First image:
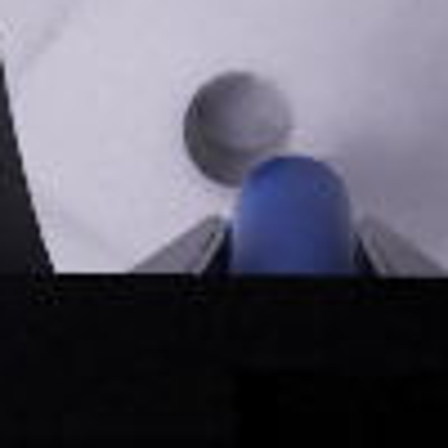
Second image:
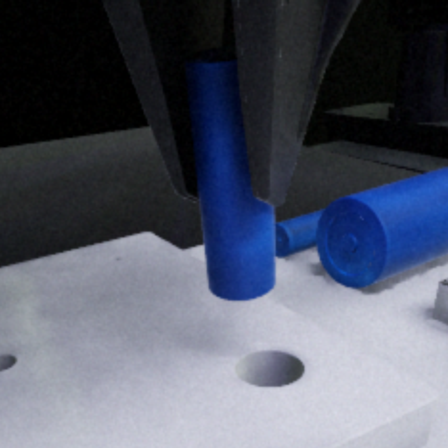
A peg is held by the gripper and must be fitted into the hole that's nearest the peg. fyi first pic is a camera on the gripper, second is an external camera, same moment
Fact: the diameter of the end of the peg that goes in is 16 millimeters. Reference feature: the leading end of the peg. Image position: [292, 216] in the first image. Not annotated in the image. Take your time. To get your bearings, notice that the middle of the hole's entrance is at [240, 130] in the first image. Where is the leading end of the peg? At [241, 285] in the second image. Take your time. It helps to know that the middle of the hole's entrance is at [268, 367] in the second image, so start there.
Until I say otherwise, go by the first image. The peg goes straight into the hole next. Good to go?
Not yet. Tilt the peg's back end 6° farther from the camera, pivoting on its leading end. Move the peg 8.5 mm left and 2.7 mm closer to the camera. Then slide it straight in.
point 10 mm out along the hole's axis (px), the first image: [236, 158]
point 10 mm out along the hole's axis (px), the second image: [269, 331]
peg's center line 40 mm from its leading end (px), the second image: [230, 103]
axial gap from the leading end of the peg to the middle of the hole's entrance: 19.5 mm
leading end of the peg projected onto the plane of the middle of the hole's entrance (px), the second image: [242, 354]
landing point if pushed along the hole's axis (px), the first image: [295, 154]

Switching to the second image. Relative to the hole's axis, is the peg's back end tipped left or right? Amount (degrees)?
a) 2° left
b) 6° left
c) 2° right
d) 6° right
a

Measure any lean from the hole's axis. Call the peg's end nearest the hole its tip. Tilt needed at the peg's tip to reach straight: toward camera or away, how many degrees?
Toward, 5°

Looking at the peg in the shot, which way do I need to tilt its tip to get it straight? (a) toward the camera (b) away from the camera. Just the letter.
a
